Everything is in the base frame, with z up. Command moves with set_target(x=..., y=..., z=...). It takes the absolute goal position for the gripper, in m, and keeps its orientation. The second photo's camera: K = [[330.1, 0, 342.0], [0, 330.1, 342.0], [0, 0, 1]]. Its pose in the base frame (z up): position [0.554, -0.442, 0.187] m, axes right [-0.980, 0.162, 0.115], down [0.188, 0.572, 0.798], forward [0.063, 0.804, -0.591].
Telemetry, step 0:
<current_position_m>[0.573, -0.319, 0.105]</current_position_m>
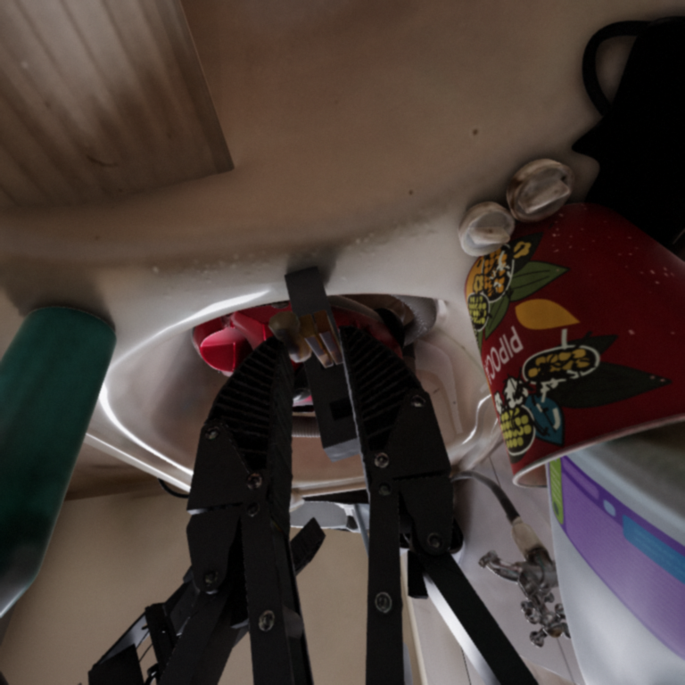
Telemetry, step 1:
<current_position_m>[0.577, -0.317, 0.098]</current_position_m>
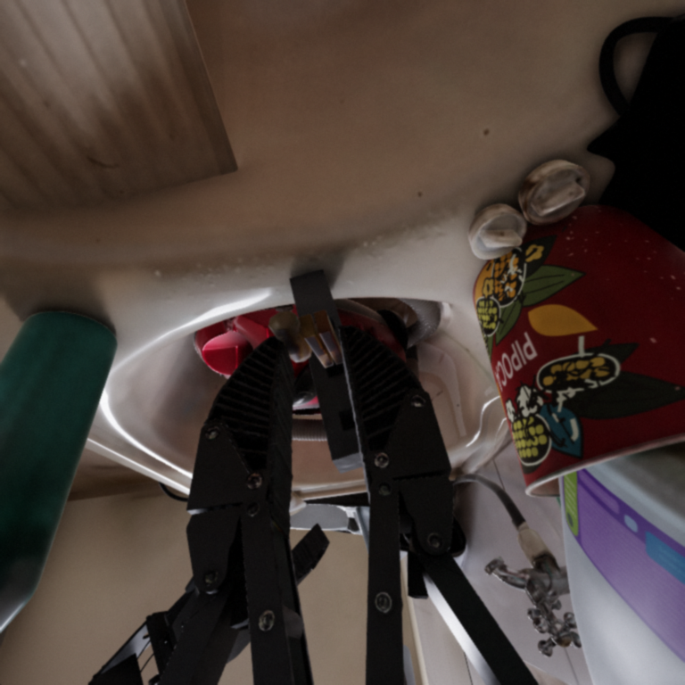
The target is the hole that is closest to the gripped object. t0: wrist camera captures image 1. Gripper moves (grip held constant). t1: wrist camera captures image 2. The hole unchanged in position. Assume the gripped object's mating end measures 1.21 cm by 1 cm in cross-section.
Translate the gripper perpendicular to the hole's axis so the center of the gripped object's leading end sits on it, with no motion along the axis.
set_target(x=0.577, y=-0.317, z=0.096)
